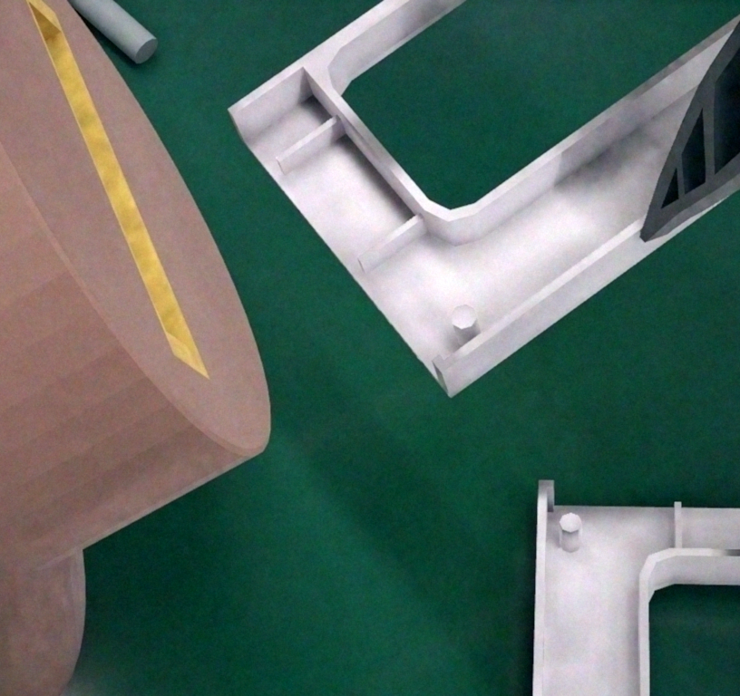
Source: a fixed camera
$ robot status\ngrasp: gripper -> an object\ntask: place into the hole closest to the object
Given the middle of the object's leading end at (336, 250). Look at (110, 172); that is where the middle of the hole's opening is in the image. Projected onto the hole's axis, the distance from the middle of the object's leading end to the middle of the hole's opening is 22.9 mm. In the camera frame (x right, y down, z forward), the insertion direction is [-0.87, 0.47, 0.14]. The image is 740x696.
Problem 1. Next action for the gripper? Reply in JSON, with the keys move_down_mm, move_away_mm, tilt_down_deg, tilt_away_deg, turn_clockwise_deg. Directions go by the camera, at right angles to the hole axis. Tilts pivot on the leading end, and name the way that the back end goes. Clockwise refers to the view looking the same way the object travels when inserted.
{"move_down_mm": -29.1, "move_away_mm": -18.9, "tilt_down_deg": 6, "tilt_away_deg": -16, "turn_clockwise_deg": -1}
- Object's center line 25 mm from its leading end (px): (455, 165)
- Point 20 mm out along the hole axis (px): (218, 111)
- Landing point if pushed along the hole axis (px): (220, 314)
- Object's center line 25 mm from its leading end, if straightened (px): (465, 178)
